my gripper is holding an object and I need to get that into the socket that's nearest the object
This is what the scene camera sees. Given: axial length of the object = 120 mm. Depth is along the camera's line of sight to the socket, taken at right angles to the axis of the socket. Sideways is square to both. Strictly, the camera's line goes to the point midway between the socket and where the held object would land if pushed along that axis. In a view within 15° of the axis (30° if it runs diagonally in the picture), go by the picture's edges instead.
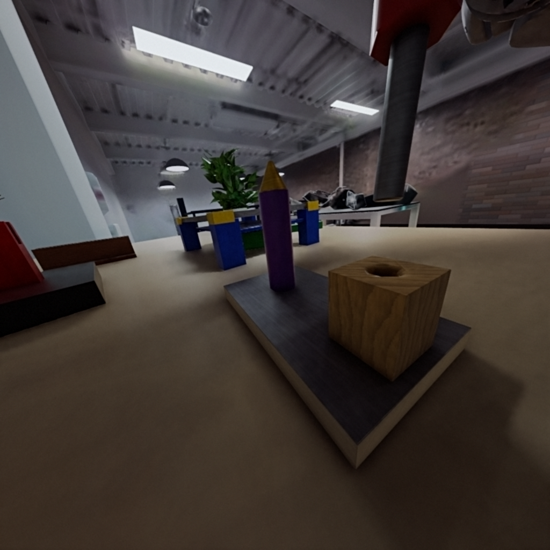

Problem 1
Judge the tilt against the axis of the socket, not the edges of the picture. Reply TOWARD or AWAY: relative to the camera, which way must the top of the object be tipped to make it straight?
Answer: TOWARD
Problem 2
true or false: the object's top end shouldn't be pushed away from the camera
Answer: true
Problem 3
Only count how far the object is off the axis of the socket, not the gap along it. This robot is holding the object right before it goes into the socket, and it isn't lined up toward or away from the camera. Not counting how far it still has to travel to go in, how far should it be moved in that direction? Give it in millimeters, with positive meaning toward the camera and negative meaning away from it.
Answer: -2 mm
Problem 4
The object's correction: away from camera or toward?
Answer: Away from the camera.
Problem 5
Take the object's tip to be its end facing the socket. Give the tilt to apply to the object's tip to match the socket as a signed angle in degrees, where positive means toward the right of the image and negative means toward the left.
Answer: +2°
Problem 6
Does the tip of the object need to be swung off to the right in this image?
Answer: Yes.
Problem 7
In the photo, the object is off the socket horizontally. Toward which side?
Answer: The left side
